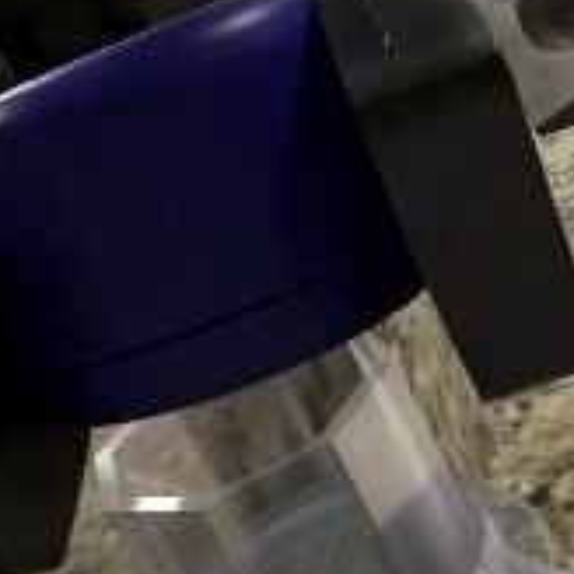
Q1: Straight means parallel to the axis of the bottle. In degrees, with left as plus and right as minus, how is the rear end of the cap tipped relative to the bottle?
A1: -6°
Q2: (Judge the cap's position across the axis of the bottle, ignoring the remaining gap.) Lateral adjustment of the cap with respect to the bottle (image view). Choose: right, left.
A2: Left
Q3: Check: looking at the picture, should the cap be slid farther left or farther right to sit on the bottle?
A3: Farther left
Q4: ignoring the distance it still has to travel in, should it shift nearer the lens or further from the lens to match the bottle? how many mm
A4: further from the lens, 1 mm
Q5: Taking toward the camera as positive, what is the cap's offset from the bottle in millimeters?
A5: 1 mm
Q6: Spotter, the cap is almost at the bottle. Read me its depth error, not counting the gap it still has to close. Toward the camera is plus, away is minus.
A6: +1 mm
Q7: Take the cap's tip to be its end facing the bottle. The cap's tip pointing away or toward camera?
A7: toward
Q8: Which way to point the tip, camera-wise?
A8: Away from the camera.
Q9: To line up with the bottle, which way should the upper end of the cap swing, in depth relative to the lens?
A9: Toward the lens
